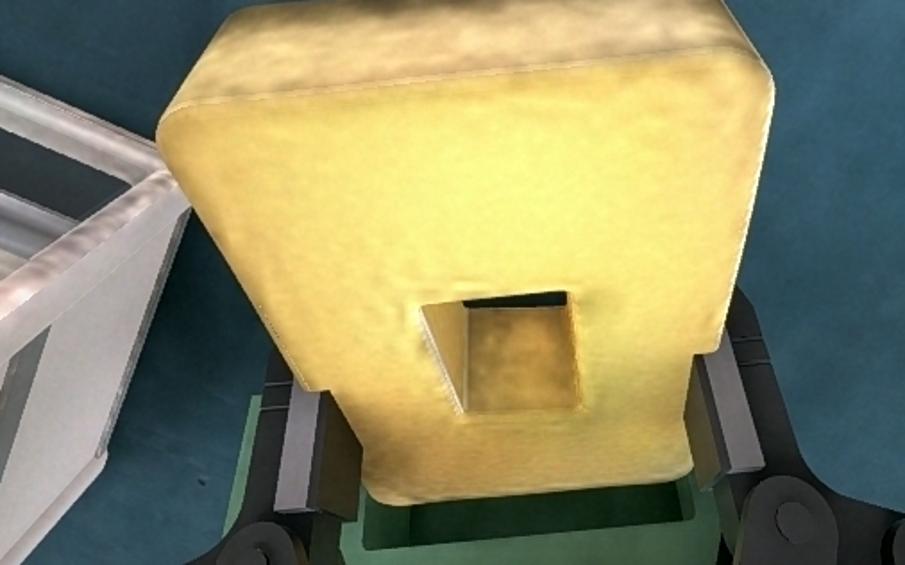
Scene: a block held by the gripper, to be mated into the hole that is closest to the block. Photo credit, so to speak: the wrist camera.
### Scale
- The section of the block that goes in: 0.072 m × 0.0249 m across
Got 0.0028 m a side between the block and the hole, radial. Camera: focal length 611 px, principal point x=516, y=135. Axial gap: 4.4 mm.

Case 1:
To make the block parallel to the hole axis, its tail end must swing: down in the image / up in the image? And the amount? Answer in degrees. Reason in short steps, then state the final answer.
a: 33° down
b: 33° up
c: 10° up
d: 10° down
Leading end at x=530, y=440
50 mm back along its center line: x=510, y=322
If it were straight, that would be at x=492, y=370
The difference has a component of 48.9 px up in the image
At about 5.36 px/mm, that's 48.9 / 5.36 = 9.1 mm
Its tail end leans asin(9.1 / 50) = 10° that way, so its leading end points down in the image
So: d

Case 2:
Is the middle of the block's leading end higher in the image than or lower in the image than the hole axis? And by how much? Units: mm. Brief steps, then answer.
Leading end at x=530, y=440, hole at x=521, y=462
Gap along the axis ≈ 4.4 mm
Pushed straight in, it lands at x=533, y=445
Its miss has a component of 16.4 px up in the image
Scale that way ≈ 4.49 px/mm
Offset = 16.4 / 4.49 = 3.7 mm
So: 3.7 mm higher

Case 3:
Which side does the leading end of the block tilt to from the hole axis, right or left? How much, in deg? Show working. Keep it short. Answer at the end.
Leading end at x=530, y=440
50 mm back along its center line: x=510, y=322
If it were straight, that would be at x=492, y=370
The difference has a component of 15.8 px right
At about 5.35 px/mm, that's 15.8 / 5.35 = 3.0 mm
Its tail end leans asin(3.0 / 50) = 3° that way, so its leading end points left
So: 3° left
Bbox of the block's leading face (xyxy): [392, 379, 678, 509]
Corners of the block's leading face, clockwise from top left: x=402, y=403, x=653, y=379, x=678, y=483, x=392, y=509
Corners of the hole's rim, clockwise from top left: x=373, y=413, x=667, y=380, x=697, y=519, x=361, y=551
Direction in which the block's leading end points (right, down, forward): [0.09, 0.77, 0.64]
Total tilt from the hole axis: 11°
